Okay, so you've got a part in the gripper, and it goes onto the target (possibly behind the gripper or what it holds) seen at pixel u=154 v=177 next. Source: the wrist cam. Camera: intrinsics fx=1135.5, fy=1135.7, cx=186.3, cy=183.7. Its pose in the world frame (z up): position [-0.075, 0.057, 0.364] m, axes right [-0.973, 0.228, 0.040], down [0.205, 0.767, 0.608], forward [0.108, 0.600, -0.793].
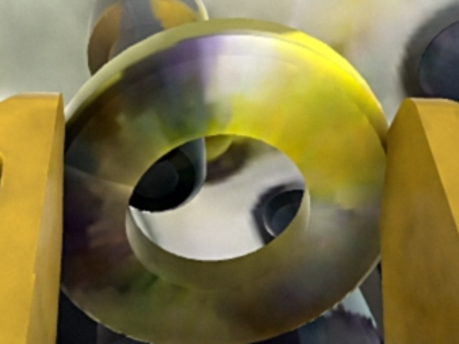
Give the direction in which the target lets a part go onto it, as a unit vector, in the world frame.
[0.00, 0.00, -1.00]
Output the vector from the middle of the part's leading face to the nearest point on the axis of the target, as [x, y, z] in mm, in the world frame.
[6.1, 0.7, 0.0]
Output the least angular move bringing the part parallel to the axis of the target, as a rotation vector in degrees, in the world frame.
[-6, 1, 0]
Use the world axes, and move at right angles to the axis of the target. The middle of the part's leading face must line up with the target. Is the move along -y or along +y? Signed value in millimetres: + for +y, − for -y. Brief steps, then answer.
Move right ≈ -5.8 mm, along [-0.98, 0.18, 0.00]
Move farther from the camera ≈ 1.8 mm, along [0.18, 0.98, 0.00]
y: -5.8 × 0.18 + 1.8 × 0.98 = 0.7 mm
Final answer: 0.7
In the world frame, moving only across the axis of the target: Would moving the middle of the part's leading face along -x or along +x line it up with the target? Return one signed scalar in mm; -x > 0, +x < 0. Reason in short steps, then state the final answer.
Move right ≈ -5.8 mm, along [-0.98, 0.18, 0.00]
Move farther from the camera ≈ 1.8 mm, along [0.18, 0.98, 0.00]
x: -5.8 × -0.98 + 1.8 × 0.18 = 6.0 mm
Final answer: -6.0
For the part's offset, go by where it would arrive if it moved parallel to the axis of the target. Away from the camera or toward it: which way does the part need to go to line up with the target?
away
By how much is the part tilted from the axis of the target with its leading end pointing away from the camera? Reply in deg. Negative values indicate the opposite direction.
6
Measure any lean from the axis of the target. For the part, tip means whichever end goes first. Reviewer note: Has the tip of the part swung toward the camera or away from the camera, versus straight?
The tip has swung 6° away from the camera.
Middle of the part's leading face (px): (212, 184)
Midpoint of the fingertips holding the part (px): (229, 119)
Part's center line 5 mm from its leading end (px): (215, 211)
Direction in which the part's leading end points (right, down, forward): [-0.04, -0.53, 0.85]
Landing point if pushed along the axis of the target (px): (210, 160)
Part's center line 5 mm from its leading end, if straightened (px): (215, 216)
